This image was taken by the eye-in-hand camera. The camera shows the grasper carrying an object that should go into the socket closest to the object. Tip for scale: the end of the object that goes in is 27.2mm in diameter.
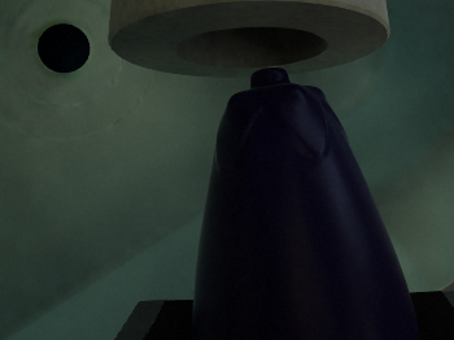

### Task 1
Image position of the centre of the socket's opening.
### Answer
[252, 50]

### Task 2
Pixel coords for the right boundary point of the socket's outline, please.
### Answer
[327, 47]

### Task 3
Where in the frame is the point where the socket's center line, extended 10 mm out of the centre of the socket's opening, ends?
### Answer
[253, 102]

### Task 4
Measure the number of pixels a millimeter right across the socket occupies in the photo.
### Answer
5.1

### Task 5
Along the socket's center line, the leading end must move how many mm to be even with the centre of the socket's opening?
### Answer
3.8 mm

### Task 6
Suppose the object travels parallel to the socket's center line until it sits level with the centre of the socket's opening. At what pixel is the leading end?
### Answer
[267, 49]

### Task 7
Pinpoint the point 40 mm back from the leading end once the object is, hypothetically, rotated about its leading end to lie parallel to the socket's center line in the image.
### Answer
[279, 312]

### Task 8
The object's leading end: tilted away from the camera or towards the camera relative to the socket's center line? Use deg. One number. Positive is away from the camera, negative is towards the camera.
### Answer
-2

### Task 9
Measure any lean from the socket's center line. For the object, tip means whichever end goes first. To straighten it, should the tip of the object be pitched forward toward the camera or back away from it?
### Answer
The tip should be pitched back away from the camera.

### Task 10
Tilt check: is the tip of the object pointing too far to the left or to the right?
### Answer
left

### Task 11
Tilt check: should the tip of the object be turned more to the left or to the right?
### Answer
right

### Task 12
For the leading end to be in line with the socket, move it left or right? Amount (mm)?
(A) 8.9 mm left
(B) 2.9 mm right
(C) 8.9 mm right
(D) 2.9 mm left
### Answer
D
